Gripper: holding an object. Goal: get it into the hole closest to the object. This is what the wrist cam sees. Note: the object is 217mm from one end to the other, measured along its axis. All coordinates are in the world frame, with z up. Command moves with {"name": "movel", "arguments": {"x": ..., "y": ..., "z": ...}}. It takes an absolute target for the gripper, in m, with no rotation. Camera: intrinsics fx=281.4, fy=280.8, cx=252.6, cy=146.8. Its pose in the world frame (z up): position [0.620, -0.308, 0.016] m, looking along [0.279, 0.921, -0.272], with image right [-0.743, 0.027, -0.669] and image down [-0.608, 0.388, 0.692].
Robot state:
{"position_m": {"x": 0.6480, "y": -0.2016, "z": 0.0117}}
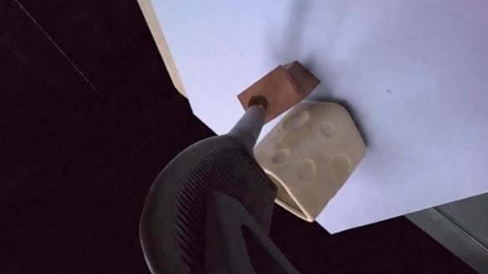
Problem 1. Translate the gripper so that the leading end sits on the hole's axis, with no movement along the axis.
{"name": "movel", "arguments": {"x": 0.6579, "y": -0.2048, "z": 0.0066}}
